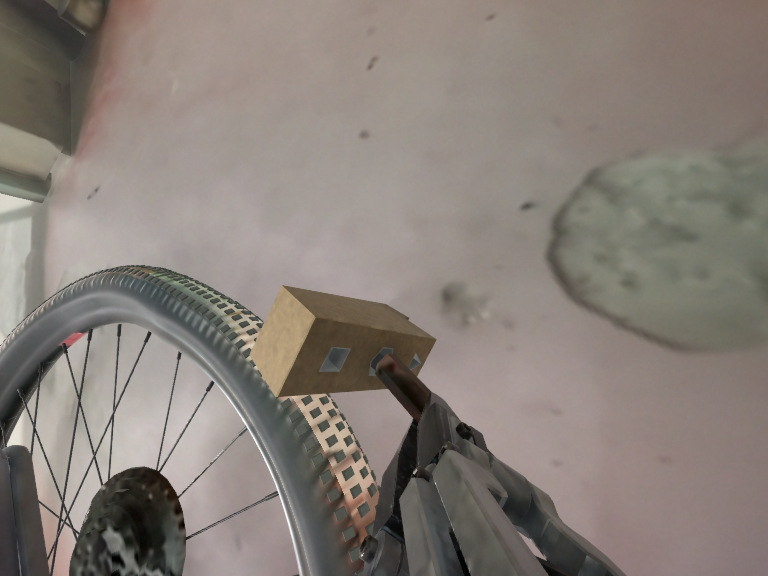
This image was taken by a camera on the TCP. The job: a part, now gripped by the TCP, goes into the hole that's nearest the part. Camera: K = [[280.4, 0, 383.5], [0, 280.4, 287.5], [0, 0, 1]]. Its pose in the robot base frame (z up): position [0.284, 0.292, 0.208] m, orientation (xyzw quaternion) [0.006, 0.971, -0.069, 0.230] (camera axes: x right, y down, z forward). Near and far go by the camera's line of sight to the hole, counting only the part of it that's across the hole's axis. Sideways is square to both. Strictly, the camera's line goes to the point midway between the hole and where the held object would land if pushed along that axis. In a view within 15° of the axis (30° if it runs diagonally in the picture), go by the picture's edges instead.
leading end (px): x=384, y=363
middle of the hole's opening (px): x=381, y=361
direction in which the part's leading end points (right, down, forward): [-0.63, -0.48, 0.61]
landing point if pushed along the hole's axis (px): x=381, y=361

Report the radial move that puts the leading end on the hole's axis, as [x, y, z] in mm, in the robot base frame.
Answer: [0.2, 0.4, 0.0]

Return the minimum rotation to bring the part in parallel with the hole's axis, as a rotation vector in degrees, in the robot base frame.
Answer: [2, 1, 5]

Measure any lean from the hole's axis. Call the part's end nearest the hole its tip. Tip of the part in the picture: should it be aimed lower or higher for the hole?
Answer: lower

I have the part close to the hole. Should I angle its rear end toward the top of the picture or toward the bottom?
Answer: Top

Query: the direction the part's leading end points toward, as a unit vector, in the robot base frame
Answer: [0.82, -0.54, -0.20]

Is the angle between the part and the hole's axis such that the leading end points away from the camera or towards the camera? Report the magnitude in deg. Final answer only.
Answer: towards, 4 degrees

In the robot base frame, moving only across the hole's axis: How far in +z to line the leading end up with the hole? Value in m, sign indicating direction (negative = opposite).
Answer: 0.0000

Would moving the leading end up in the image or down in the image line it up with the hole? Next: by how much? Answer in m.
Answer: down, 0.0005 m
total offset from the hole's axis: 0.0005 m
